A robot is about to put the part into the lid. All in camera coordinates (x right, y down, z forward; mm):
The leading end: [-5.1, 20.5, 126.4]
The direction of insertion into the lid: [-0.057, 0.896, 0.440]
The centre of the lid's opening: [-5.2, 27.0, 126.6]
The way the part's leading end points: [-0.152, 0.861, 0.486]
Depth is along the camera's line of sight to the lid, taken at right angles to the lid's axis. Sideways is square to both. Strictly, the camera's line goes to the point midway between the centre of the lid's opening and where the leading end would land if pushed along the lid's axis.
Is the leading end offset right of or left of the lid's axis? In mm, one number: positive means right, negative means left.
0

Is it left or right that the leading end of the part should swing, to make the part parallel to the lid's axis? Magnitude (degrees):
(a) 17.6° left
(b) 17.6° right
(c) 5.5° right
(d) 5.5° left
c

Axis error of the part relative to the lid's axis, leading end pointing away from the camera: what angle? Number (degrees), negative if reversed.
3.3

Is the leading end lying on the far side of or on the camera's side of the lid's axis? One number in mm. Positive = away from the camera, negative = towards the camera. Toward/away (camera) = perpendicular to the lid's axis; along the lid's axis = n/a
3
